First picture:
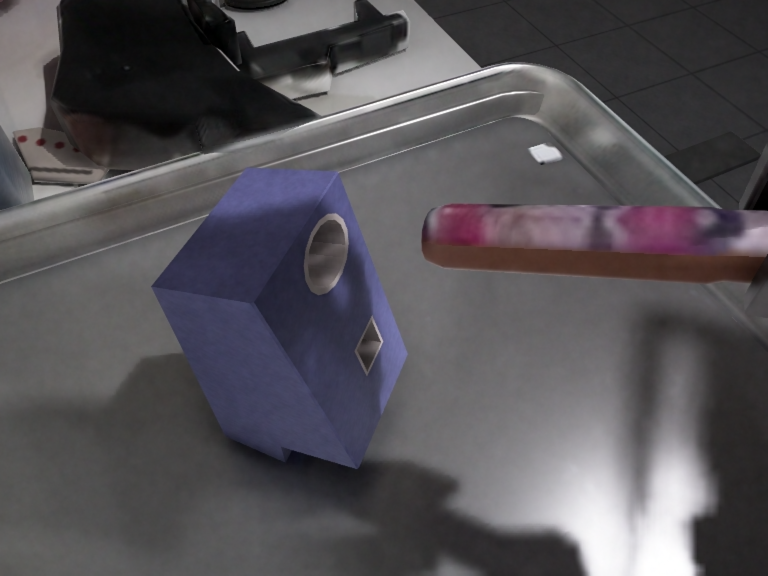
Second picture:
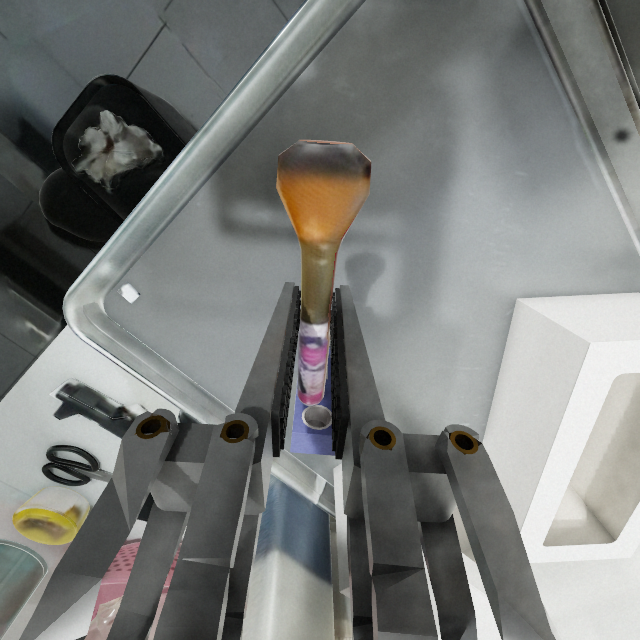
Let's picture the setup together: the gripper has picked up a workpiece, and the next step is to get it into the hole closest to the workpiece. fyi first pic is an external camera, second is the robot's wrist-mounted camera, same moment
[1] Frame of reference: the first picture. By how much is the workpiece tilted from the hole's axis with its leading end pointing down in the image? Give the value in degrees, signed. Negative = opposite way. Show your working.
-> Leading end at [429, 235]
50 mm back along its center line: [663, 243]
If it were straight, that would be at [662, 256]
The difference has a component of 13.0 px up in the image
At about 5.02 px/mm, that's 13.0 / 5.02 = 2.6 mm
Its tail end leans asin(2.6 / 50) = 3° that way, so its leading end points down in the image
Answer: 3
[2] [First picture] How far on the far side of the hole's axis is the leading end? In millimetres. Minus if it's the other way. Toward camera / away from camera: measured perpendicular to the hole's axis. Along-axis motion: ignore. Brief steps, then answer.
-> The first picture: leading end at [429, 235], hole at [327, 253]
The second picture: leading end at [310, 398], hole at [317, 416]
Let g be the gap along the axis, d the offset away from the first picture's camera, and s the offset downward in the first picture
s ≈ -7.1 mm
In the first picture it looks 23.4 mm out along the axis: 0.85 g + 0.52 d + 0.01 s = 23.4
In the second picture it looks -6.8 mm across the axis (right is positive): -0.78 d + 0.62 s = -6.8
Solving: g = 25.7 mm, d = 3.1 mm
Answer: 3.1
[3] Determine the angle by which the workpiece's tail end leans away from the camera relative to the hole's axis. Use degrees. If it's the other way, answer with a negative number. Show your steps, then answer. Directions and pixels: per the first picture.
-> If it were straight, the workpiece would be seen about 68° from end-on
It's seen about 70° from end-on
Its tail end leans 70 - 68 = 2° away from the camera, so its leading end points towards the camera
Answer: 2
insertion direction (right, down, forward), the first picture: [-0.89, -0.12, 0.43]
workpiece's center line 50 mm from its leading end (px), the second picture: [313, 345]
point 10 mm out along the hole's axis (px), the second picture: [319, 409]
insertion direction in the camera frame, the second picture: [-0.11, 0.73, 0.67]
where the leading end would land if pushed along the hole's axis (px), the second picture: [307, 419]
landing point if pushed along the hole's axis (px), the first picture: [336, 226]
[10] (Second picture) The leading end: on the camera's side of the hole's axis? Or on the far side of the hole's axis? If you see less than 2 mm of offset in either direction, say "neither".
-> camera's side
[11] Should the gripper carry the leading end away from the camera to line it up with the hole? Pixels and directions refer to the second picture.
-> yes
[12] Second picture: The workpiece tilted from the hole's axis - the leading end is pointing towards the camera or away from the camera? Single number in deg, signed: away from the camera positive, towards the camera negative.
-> 1
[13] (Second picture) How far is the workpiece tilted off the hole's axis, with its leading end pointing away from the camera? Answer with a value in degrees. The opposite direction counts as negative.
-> 1
